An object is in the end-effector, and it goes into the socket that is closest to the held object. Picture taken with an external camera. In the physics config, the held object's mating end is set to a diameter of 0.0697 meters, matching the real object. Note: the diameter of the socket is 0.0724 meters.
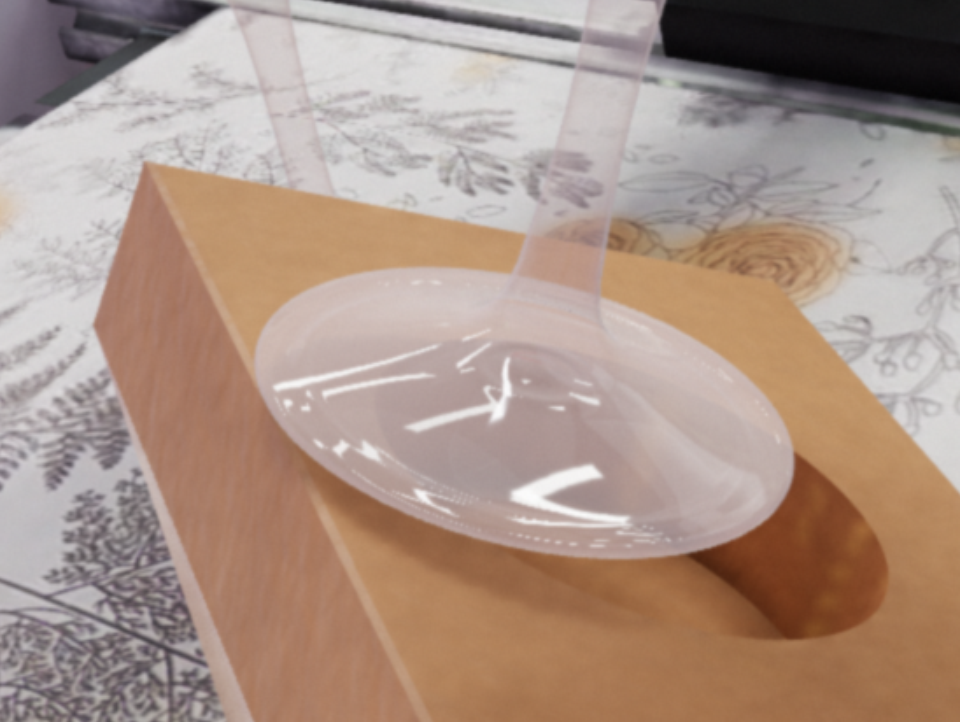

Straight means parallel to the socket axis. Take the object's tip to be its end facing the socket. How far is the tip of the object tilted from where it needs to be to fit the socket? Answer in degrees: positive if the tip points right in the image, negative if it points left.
+7°
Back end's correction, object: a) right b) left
a
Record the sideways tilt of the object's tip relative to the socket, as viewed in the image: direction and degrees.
Right, 7°
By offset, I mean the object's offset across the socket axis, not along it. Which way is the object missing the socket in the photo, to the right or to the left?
It's missing it to the left.
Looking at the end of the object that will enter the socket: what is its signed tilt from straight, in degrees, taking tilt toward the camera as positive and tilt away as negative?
-4°
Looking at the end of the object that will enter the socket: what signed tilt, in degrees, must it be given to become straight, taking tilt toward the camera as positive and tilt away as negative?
4°
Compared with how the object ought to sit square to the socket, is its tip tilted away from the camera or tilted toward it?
Away from the camera
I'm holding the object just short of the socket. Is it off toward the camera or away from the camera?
It's off toward the camera.
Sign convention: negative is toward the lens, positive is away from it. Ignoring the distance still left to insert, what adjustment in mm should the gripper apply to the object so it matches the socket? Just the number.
11.4
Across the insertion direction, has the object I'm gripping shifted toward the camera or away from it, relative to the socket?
It has shifted toward the camera.
